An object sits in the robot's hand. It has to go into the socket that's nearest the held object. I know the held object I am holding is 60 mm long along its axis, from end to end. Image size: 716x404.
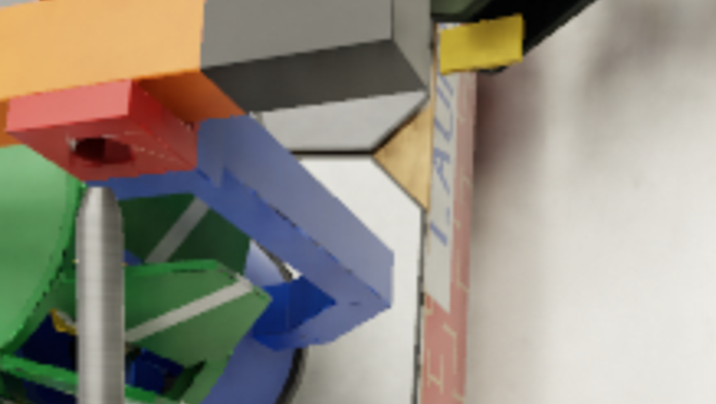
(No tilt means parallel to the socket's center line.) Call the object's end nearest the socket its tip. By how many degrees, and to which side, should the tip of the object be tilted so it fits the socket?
7° to the right
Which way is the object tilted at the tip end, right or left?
Left
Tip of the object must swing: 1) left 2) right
2
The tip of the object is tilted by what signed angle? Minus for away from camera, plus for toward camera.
+15°
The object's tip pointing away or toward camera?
toward
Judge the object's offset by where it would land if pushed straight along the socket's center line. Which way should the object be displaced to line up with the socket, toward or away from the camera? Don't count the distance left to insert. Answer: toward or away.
toward
